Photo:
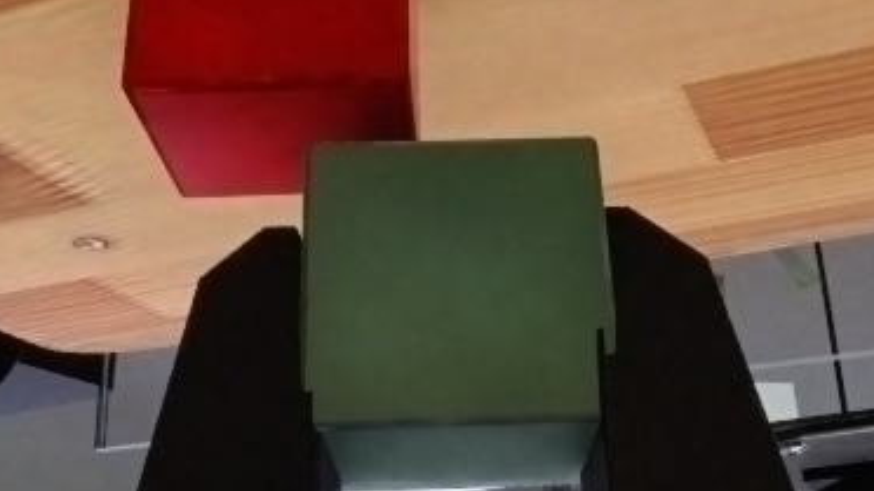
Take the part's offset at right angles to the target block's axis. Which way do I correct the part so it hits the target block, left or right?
left
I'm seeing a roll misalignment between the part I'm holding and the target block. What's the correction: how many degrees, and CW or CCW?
2° CCW
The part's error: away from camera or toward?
Toward the camera.
